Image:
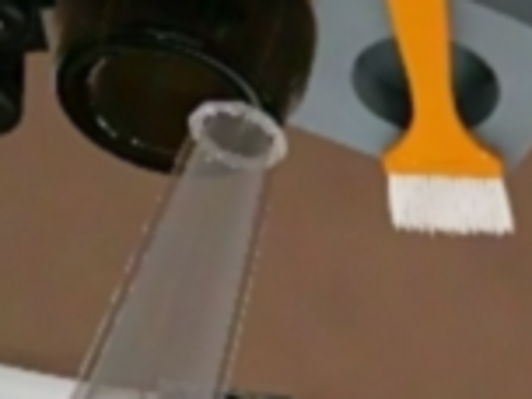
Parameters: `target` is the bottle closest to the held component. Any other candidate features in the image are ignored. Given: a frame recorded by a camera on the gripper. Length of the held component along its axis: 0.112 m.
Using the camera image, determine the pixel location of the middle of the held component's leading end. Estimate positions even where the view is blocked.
(239, 130)
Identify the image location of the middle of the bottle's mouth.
(166, 110)
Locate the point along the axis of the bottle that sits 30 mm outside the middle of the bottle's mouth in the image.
(112, 312)
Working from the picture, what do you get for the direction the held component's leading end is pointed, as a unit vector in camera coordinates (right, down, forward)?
[0.19, -0.86, 0.48]
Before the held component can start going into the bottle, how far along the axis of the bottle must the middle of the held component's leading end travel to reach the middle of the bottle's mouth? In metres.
0.0016 m
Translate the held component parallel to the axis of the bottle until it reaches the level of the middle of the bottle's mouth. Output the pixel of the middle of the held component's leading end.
(241, 120)
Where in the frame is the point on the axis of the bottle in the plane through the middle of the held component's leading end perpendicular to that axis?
(163, 120)
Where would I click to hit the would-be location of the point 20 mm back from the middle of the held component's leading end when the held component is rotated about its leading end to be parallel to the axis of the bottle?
(207, 263)
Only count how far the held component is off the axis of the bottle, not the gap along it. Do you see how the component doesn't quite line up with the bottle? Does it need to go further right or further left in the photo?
It needs to go further left.
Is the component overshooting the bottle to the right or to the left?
right
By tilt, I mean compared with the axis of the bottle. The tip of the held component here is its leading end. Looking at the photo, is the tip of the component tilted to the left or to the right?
To the right.
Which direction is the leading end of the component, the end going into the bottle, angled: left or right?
right
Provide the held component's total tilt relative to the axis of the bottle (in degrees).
4
